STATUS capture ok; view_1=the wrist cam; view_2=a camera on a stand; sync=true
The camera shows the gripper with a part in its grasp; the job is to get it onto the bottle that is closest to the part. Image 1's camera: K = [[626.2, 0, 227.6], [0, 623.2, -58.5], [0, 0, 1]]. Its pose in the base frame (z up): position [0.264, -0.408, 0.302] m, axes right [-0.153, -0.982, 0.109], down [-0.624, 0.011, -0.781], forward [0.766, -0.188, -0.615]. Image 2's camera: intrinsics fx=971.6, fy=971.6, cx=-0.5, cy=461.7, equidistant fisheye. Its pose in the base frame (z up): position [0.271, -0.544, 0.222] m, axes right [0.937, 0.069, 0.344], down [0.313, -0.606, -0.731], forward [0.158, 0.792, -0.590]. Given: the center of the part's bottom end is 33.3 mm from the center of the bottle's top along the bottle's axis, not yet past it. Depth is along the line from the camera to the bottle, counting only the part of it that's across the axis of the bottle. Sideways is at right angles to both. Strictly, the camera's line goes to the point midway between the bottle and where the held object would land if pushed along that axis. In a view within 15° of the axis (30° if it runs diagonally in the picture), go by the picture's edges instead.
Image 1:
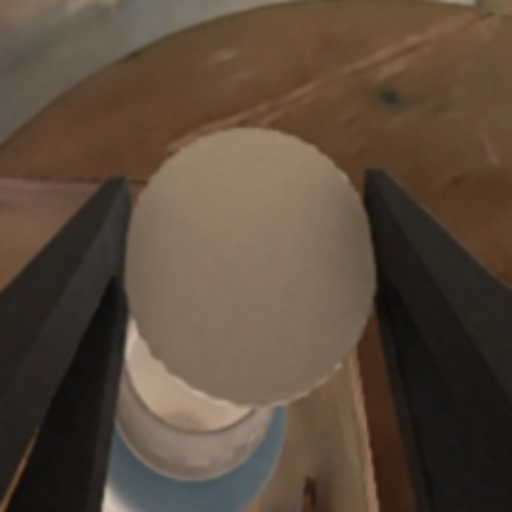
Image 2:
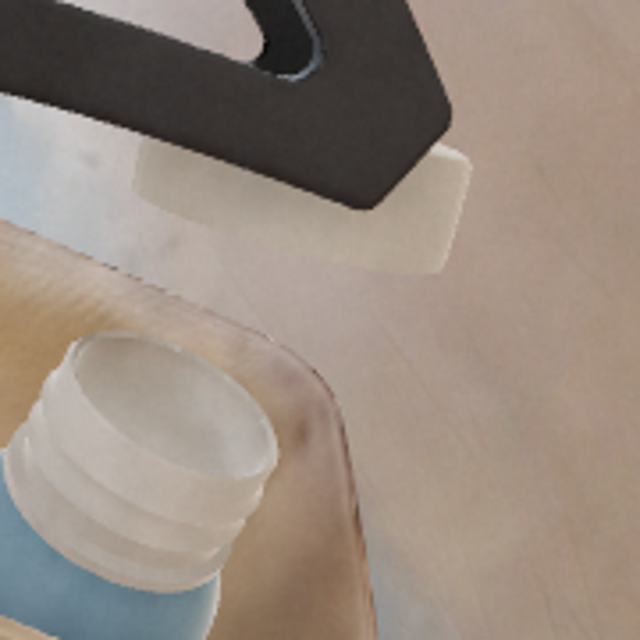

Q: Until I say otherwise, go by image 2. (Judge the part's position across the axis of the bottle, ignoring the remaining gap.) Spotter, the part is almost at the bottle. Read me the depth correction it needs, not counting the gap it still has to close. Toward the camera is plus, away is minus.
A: -5.7 mm
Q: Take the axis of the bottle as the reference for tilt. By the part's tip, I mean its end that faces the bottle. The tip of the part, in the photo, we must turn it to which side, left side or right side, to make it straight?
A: left
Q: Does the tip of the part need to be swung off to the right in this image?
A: No.
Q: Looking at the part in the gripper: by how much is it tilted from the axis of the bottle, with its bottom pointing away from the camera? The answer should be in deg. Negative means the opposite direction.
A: -6
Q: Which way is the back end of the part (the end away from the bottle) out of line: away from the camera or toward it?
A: Away from the camera
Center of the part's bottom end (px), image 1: (250, 266)
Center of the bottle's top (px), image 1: (201, 337)
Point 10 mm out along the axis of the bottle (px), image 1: (206, 318)
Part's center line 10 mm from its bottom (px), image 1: (248, 253)
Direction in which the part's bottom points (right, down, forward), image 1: [0.05, 0.62, 0.78]
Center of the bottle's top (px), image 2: (176, 398)
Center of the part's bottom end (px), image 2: (287, 219)
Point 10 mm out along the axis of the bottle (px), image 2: (207, 344)
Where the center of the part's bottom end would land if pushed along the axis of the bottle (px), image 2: (174, 419)
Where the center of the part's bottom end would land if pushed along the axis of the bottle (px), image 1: (229, 338)
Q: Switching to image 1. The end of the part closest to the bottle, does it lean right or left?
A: It leans right.
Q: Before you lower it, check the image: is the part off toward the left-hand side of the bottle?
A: No
